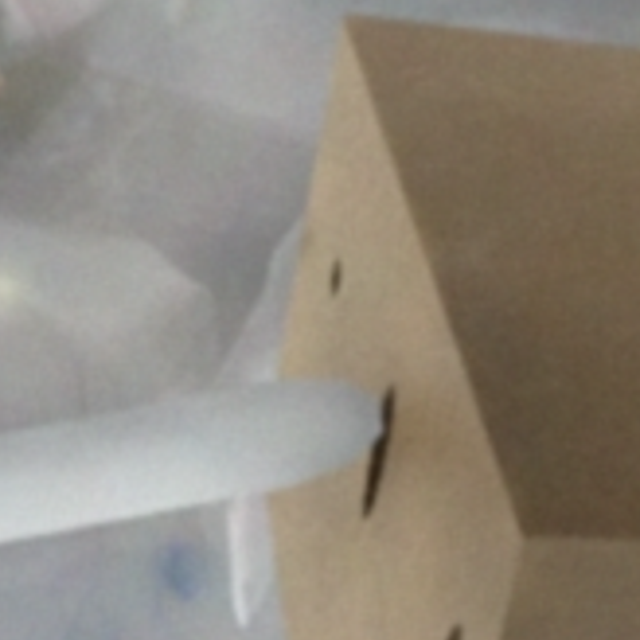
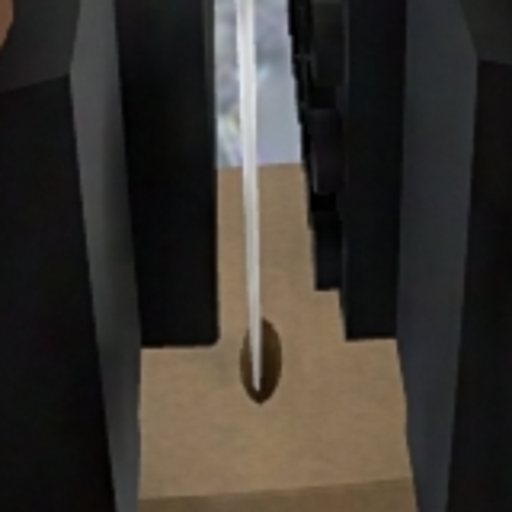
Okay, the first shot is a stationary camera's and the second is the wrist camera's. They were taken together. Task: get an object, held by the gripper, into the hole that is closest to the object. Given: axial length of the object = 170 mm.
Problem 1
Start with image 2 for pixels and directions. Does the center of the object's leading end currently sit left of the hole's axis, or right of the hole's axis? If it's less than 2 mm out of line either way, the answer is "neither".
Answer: neither

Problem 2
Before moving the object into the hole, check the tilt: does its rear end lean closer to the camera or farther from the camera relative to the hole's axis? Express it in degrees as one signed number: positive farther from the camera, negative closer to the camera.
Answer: +18

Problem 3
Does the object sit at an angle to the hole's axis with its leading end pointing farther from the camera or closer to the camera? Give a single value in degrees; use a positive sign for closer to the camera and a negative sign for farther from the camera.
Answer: +18

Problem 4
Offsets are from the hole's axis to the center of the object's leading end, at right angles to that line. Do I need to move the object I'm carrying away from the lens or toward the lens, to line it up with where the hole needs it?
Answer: I need to move it away from the lens.

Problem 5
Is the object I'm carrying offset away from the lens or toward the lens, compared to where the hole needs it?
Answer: It's offset toward the lens.

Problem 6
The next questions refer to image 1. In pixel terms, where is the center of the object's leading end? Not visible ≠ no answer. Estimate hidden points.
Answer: (381, 414)

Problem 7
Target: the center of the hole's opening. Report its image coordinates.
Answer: (378, 452)

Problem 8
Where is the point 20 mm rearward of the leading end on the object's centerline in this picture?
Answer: (28, 484)

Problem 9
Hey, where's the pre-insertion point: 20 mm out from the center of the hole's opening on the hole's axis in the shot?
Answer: (25, 434)

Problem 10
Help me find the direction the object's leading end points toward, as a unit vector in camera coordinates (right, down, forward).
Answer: [0.98, -0.16, 0.15]

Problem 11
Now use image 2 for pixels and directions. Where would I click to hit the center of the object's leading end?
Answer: (256, 382)

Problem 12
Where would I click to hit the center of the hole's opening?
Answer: (261, 360)

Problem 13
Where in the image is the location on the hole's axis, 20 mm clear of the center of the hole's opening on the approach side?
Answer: (249, 176)

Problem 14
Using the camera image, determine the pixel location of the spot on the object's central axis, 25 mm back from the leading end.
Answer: (247, 91)

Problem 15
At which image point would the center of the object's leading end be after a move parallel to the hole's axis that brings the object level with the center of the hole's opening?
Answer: (257, 386)

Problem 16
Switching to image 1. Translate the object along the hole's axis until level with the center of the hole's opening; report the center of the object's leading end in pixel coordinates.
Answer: (388, 414)

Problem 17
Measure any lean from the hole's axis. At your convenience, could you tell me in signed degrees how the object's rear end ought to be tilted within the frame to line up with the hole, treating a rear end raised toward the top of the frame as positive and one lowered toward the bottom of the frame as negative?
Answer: +14°

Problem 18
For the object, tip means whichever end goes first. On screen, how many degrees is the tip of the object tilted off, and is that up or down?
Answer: 14°, up
